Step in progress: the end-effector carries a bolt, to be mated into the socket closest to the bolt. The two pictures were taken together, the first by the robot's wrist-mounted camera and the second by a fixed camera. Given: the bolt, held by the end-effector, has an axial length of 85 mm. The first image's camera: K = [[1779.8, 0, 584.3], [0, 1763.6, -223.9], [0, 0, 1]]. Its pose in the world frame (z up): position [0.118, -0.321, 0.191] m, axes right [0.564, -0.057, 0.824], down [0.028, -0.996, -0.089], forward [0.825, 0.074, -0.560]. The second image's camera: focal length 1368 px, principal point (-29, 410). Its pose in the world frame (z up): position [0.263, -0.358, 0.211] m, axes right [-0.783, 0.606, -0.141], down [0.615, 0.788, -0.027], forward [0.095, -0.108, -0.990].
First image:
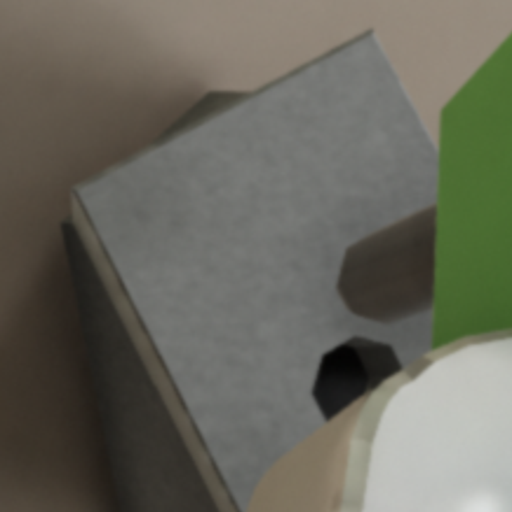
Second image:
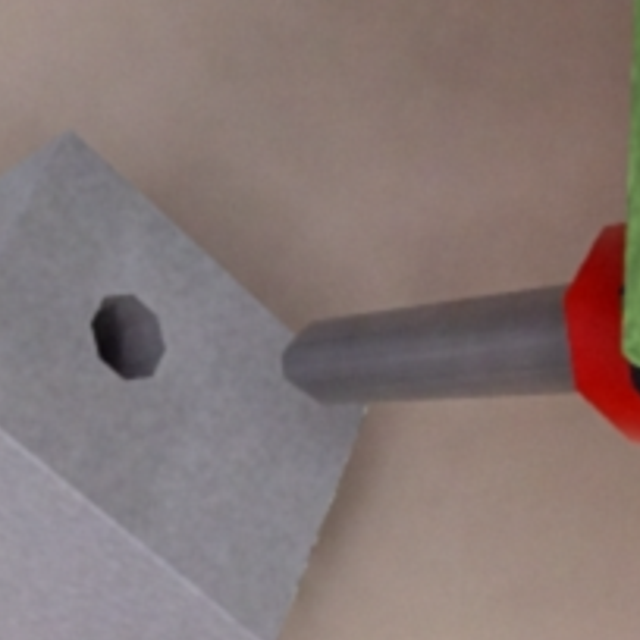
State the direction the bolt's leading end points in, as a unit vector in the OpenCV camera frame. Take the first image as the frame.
[-0.48, 0.39, 0.79]
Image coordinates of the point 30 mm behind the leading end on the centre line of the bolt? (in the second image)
(530, 341)
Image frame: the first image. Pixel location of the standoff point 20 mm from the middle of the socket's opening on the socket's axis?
(391, 388)
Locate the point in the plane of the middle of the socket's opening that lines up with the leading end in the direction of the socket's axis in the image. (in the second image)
(183, 406)
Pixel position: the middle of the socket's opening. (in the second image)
(128, 336)
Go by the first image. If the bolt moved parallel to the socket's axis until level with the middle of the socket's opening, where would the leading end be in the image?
(335, 292)
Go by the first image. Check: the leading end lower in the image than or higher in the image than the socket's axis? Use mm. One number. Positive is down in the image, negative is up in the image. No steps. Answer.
-9.3
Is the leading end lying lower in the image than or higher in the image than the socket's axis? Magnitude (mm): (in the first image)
higher, 9.3 mm
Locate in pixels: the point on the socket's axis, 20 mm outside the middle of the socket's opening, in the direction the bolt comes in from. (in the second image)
(256, 279)
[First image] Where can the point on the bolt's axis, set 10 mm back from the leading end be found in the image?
(403, 268)
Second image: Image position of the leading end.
(301, 363)
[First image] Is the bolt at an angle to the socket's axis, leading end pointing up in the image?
no
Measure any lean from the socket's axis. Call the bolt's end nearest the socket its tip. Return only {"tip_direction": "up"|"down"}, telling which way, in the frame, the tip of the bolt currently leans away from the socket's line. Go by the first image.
{"tip_direction": "down"}
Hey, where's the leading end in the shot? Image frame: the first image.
(360, 285)
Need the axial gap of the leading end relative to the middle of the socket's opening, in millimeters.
18.1 mm
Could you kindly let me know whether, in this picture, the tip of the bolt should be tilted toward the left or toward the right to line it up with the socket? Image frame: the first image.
The tip should be tilted toward the right.
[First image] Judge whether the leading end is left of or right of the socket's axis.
left
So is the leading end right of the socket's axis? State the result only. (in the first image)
no
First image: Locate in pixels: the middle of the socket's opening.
(360, 385)
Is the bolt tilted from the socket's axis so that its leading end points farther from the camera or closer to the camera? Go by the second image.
farther
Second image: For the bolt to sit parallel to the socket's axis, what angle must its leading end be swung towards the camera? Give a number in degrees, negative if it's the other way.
14
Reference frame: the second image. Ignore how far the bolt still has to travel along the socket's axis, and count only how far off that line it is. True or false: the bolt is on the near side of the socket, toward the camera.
False
